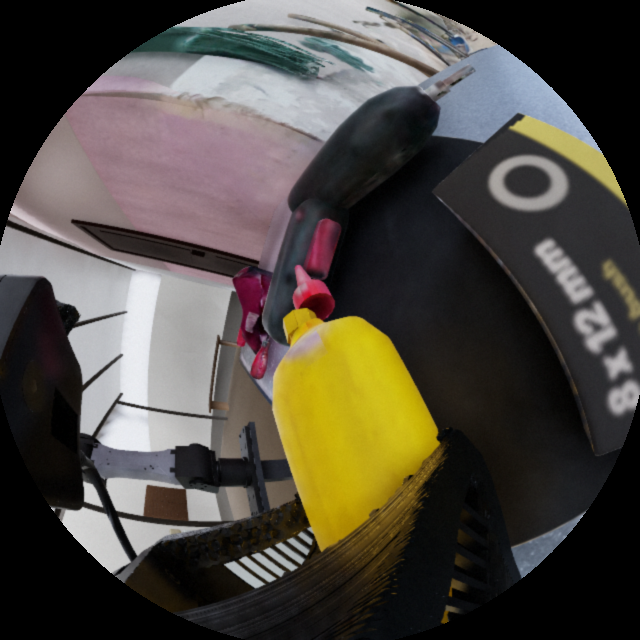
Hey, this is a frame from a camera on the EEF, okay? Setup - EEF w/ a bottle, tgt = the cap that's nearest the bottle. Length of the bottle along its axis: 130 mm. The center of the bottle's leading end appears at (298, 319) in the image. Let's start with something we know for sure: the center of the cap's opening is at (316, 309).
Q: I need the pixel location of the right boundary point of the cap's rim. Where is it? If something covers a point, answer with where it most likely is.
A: (332, 302)
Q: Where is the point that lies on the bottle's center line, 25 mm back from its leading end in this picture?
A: (316, 368)
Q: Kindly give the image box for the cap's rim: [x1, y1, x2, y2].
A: [299, 295, 332, 321]
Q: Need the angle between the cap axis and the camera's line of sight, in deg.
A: 47°
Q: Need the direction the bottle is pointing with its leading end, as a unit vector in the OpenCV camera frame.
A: [-0.32, -0.75, 0.58]
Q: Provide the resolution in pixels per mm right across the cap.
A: 2.1
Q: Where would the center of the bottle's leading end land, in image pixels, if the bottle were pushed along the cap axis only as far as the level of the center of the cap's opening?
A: (294, 308)
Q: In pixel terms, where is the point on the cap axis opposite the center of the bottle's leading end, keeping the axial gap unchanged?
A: (321, 319)
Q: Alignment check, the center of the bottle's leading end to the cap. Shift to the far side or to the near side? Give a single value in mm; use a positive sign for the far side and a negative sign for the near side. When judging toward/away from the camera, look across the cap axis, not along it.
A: 5.8
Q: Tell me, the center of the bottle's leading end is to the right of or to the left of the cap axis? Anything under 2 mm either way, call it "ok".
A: Left
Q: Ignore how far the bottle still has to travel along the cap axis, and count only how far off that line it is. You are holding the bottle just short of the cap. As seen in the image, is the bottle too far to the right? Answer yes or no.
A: No
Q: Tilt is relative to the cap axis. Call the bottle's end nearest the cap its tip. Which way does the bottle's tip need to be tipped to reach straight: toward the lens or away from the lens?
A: Away from the lens, by 4°.
